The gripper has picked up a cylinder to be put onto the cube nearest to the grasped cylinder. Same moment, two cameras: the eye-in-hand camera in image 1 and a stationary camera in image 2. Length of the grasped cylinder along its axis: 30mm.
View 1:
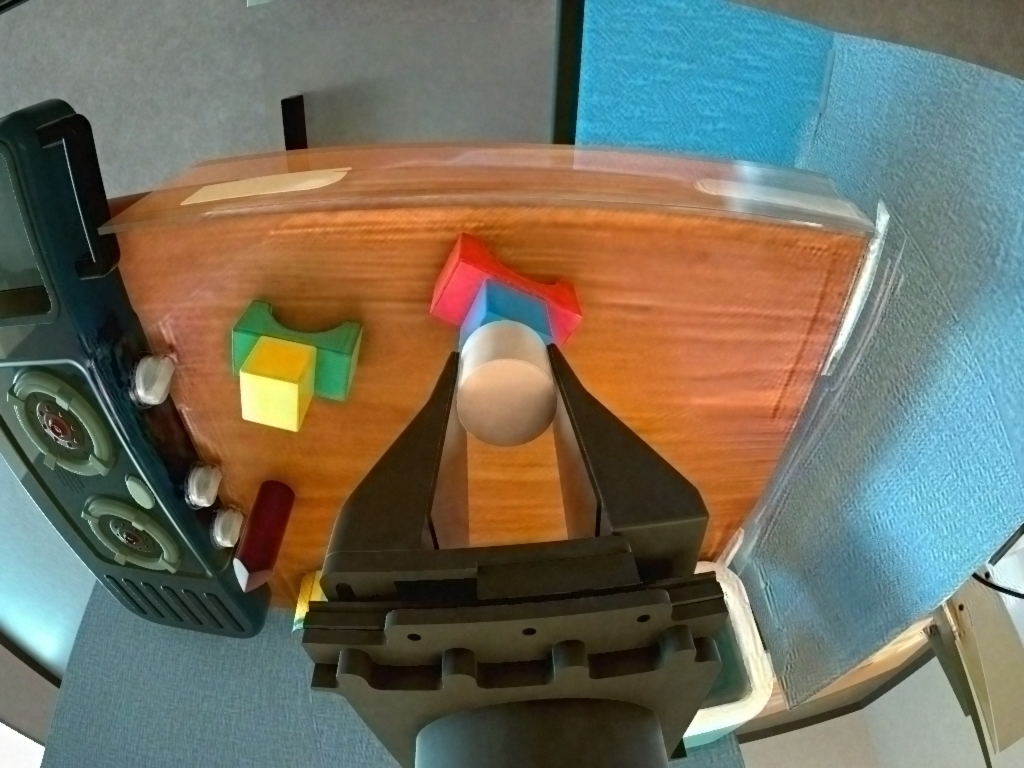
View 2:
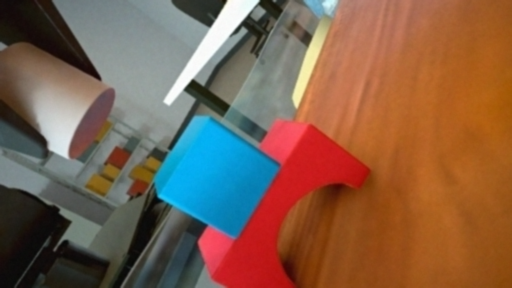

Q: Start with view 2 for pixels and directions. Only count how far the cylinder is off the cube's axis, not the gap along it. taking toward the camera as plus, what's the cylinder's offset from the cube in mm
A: -15 mm
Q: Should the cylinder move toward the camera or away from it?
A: toward
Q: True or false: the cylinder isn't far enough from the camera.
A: False
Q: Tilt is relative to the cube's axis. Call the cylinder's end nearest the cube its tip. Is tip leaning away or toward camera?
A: toward
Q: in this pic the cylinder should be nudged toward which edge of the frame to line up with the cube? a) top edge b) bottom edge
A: a
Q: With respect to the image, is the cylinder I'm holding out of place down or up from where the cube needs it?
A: down
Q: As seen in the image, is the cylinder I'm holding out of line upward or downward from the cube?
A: downward
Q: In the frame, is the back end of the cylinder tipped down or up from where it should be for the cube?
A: down
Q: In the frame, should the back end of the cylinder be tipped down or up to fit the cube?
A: up
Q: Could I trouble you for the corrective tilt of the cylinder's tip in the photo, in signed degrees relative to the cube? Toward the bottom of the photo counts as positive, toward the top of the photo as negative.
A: +4°
